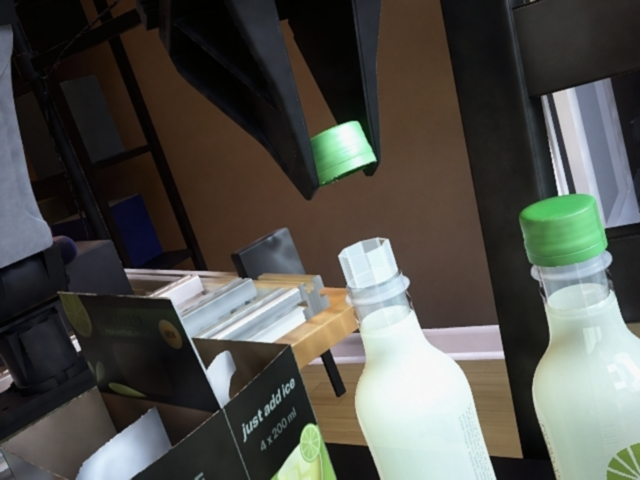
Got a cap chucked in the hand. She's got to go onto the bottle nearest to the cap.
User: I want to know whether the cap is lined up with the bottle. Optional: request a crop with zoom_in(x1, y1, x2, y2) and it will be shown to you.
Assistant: zoom_in(250, 80, 460, 290)
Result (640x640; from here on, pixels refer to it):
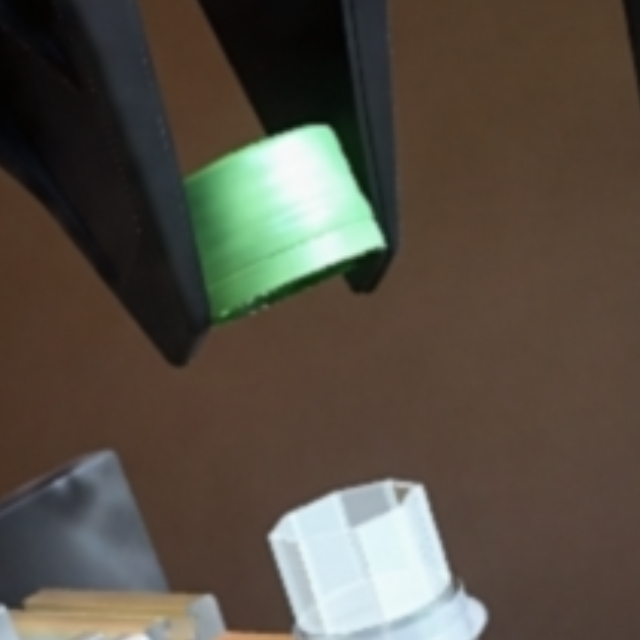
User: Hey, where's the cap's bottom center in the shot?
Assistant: (290, 290)
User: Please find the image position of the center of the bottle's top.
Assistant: (345, 510)
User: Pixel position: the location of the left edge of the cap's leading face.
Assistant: (194, 332)
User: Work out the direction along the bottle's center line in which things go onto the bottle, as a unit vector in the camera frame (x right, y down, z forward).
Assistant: [0.31, 0.92, 0.24]
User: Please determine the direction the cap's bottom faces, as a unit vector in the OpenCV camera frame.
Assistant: [0.40, 0.92, 0.02]
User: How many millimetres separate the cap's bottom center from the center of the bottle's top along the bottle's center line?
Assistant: 29.9 mm
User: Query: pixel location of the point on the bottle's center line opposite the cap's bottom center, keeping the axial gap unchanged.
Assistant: (273, 289)
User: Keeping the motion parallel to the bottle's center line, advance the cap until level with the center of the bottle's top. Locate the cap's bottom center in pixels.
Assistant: (362, 514)
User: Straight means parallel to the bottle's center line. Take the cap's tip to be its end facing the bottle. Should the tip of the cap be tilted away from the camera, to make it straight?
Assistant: Yes
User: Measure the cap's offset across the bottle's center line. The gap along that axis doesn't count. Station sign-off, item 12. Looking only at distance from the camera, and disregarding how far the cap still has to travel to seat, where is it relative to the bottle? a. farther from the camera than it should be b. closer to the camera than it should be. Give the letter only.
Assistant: b
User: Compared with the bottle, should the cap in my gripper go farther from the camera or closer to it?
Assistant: It should go farther from the camera.
